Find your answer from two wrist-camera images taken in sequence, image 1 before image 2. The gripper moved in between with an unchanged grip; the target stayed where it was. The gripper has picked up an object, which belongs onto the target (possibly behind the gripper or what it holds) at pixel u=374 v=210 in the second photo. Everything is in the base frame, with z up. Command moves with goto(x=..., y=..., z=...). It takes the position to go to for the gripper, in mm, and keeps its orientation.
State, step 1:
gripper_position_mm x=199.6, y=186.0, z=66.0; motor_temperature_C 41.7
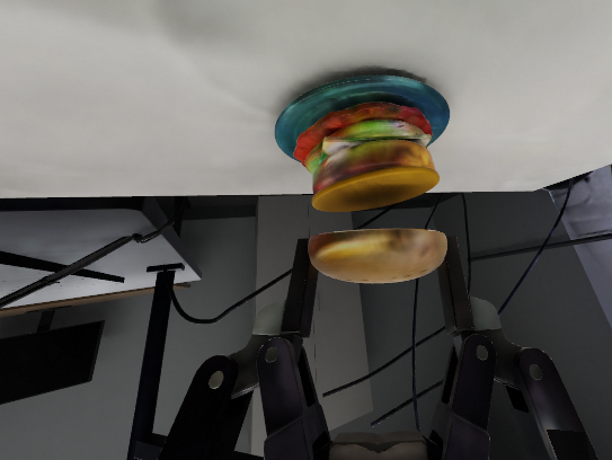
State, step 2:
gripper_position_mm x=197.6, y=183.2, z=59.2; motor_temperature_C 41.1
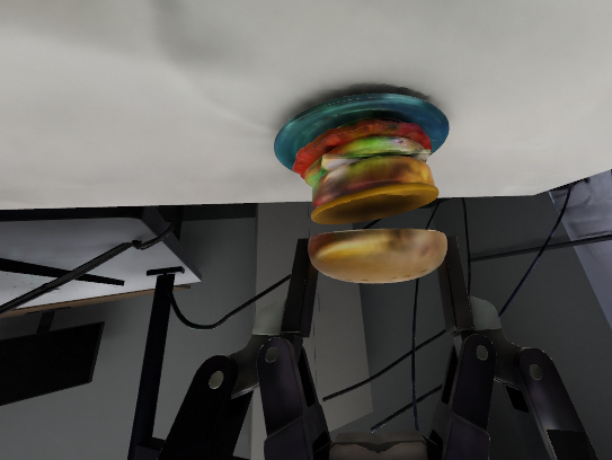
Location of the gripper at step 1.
x=199.6, y=186.0, z=66.0
